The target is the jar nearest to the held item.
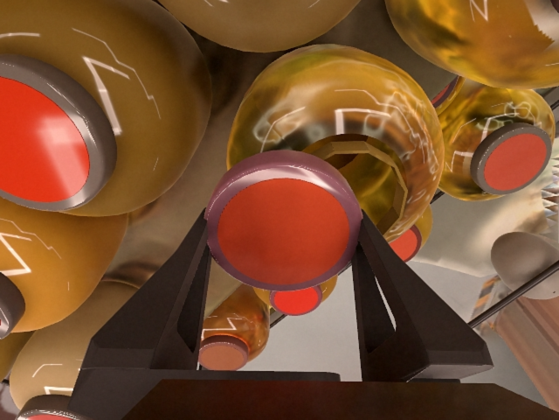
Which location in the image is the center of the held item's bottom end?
(282, 218)

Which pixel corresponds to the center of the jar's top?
(345, 206)

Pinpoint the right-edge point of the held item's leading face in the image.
(356, 204)

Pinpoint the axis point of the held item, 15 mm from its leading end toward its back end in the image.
(283, 237)

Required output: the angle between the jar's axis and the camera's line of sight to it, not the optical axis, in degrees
35°

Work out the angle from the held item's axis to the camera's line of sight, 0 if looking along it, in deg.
34°

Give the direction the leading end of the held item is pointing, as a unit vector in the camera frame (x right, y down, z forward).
[-0.02, -0.53, 0.85]

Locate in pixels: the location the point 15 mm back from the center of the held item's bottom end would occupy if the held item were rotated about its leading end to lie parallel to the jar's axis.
(283, 237)

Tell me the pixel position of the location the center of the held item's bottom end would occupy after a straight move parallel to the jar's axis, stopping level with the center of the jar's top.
(282, 210)

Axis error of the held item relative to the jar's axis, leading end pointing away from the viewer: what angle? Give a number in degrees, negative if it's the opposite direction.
1

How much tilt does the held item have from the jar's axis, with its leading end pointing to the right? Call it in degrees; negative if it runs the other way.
0

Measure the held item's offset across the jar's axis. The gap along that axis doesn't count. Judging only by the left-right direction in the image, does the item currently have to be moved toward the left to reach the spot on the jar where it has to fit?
No

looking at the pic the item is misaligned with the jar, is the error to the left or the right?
to the left
